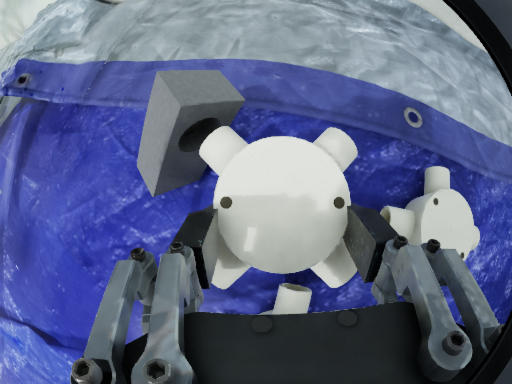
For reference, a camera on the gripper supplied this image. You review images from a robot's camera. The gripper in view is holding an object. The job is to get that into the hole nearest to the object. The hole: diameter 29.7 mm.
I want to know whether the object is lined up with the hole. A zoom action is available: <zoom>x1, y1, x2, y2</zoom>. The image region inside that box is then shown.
<zoom>140, 90, 350, 300</zoom>
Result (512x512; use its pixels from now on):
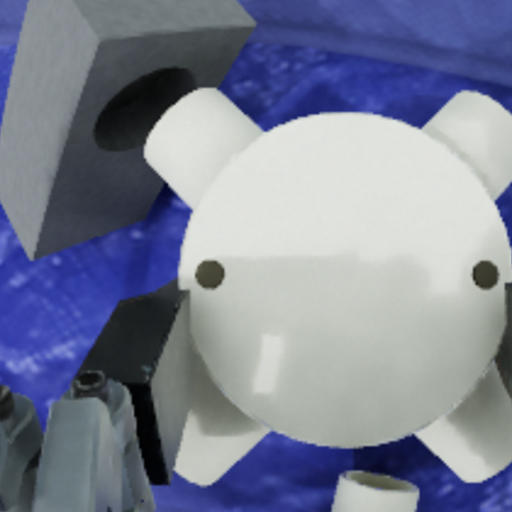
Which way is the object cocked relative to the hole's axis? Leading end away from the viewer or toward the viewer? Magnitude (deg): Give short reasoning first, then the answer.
If it were straight, the object would be seen about 63° from end-on
It's seen about 67° from end-on
Its back end leans 67 - 63 = 4° away from the viewer, so its leading end points toward the viewer
Final answer: 4° toward
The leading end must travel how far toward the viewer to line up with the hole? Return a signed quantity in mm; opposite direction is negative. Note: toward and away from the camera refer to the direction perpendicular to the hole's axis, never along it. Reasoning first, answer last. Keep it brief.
Leading end at [181, 124], hole at [146, 111]
Gap along the axis ≈ 8.1 mm
Pushed straight in, it lands at [165, 102]
Its miss has a component of 3.0 px away from the viewer
Scale that way ≈ 1.97 px/mm
Offset = 3.0 / 1.97 = 1.5 mm
Final answer: 1.5
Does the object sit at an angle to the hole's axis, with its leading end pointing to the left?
Yes
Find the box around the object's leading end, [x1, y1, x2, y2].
[143, 85, 218, 162]
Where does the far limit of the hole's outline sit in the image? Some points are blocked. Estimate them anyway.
[163, 133]
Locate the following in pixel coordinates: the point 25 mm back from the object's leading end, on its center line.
[251, 194]
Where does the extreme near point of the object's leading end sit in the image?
[170, 106]
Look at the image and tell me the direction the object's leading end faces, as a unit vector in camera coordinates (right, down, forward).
[-0.70, -0.70, 0.12]
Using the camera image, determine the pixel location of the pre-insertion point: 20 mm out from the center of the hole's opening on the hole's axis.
[188, 171]
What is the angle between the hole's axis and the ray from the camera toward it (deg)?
60
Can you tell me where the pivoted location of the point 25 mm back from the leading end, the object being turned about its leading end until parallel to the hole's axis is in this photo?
[237, 203]
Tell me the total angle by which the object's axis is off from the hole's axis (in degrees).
10
